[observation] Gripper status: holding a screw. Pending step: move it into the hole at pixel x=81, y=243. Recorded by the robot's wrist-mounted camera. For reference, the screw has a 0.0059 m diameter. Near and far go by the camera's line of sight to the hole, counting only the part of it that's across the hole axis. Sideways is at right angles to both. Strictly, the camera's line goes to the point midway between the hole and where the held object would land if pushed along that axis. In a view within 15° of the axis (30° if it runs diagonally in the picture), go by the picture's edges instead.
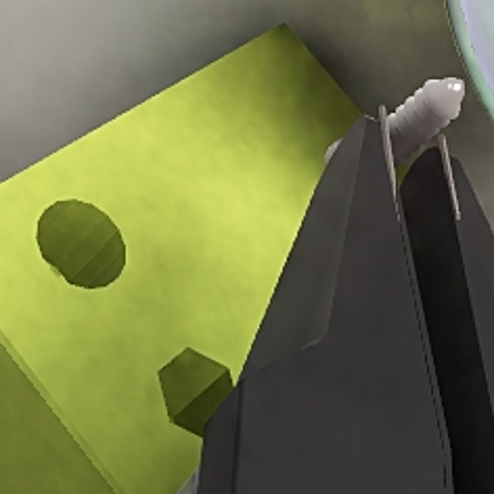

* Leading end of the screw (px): [348, 180]
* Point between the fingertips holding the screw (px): [392, 116]
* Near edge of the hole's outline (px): [51, 270]
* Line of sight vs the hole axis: 43°
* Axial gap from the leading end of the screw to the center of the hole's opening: 22.4 mm
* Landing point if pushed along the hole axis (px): [198, 320]

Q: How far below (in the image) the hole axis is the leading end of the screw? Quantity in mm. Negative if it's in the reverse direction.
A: 11.8

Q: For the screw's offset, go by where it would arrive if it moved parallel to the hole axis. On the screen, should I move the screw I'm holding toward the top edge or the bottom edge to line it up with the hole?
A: top

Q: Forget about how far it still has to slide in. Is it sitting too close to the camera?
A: No

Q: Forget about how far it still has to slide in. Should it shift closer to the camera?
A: Yes

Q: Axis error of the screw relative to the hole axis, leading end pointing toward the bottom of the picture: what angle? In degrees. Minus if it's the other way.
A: -1

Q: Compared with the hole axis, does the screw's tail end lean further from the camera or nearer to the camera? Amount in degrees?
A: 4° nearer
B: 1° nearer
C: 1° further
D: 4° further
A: A

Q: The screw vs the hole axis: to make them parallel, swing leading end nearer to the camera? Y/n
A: Yes
